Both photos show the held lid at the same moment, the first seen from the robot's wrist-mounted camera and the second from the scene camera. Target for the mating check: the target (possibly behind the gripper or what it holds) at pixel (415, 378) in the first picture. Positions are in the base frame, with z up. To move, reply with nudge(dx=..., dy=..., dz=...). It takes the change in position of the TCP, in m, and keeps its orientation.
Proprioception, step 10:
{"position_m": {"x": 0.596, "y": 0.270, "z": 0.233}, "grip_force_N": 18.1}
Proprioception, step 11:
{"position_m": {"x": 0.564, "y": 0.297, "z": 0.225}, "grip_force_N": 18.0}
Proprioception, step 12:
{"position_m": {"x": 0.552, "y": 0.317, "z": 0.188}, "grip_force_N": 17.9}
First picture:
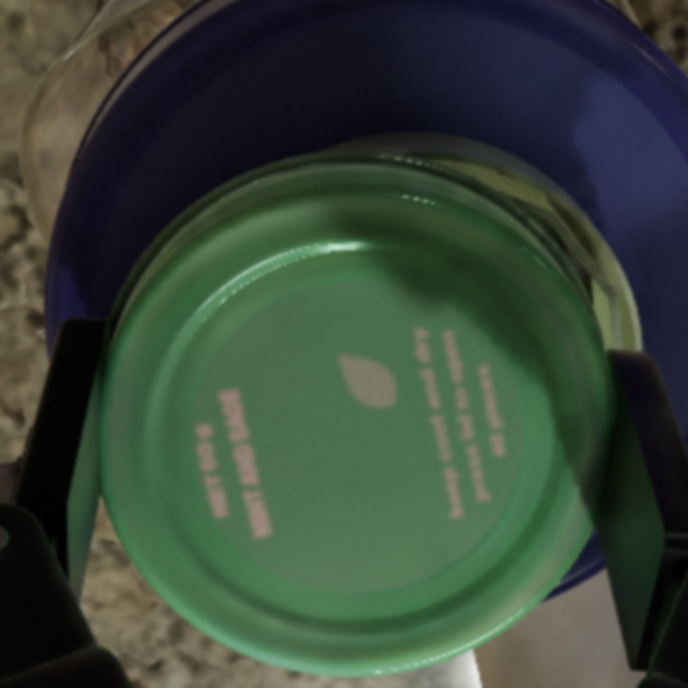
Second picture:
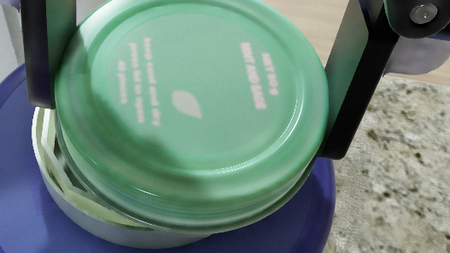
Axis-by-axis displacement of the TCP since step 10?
{"x": -0.044, "y": 0.047, "z": -0.045}
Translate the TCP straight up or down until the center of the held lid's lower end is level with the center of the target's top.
nudge(dx=0.000, dy=0.000, dz=-0.005)
